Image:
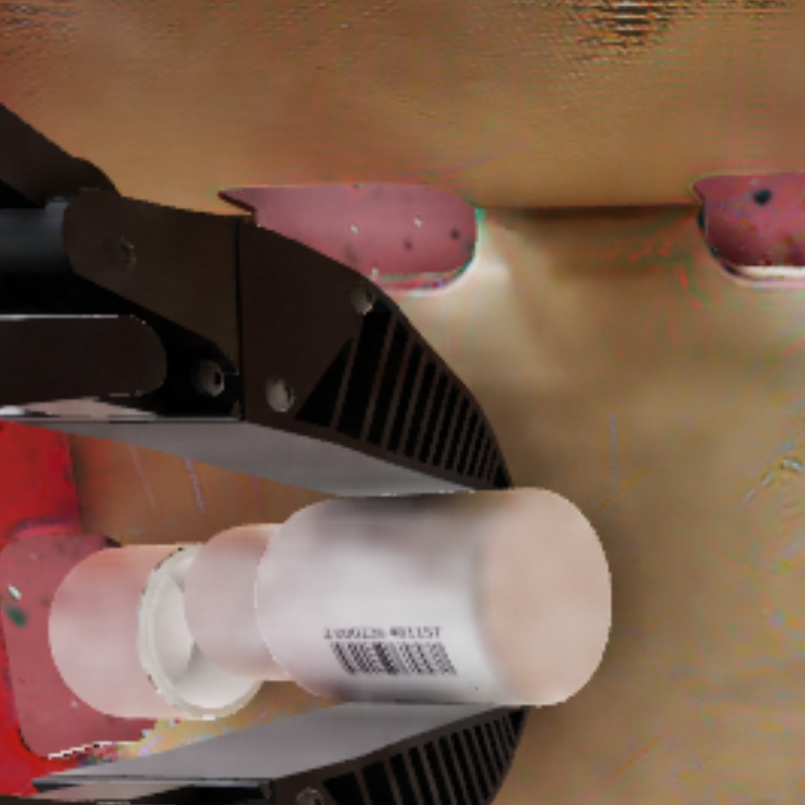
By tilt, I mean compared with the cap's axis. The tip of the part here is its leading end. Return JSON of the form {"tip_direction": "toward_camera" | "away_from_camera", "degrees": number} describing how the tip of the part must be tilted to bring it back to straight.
{"tip_direction": "toward_camera", "degrees": 12}
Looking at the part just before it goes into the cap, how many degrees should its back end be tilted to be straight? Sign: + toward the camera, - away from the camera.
-12°
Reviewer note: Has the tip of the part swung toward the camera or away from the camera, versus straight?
The tip has swung 12° away from the camera.
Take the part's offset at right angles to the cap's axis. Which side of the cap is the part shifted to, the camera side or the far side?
The camera side, 3.0 mm.
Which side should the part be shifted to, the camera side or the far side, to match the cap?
The far side, 3.0 mm.
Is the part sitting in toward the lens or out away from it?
in
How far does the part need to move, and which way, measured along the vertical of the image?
4.7 mm toward the bottom
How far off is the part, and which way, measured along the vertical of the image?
4.7 mm toward the top
